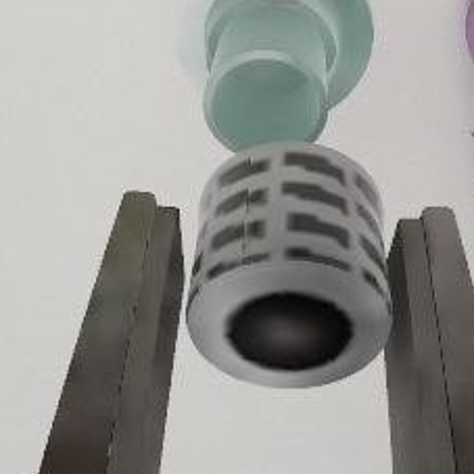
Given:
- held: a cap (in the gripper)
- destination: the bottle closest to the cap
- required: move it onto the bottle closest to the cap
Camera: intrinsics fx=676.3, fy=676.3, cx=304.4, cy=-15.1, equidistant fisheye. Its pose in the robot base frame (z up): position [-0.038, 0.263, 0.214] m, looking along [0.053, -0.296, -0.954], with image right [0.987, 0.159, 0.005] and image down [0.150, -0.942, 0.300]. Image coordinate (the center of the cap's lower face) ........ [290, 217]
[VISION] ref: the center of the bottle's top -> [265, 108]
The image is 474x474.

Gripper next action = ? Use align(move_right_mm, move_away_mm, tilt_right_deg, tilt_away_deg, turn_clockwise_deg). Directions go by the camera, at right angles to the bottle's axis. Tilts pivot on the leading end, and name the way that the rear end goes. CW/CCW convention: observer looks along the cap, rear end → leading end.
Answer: align(-4.8, -11.0, 0, -2, 0)

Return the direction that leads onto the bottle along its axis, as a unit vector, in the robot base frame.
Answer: [0.00, 0.00, -1.00]

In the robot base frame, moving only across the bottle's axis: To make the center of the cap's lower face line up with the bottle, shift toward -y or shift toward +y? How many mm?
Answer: 10.5 mm +y

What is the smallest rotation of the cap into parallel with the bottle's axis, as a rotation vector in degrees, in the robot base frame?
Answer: [-2, 0, 0]
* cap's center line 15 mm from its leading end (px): [289, 288]
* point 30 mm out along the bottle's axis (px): [253, 224]
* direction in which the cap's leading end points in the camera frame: [0.00, -0.34, 0.94]

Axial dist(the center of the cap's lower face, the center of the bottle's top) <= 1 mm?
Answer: no
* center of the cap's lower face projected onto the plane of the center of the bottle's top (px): [291, 168]
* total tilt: 2 degrees
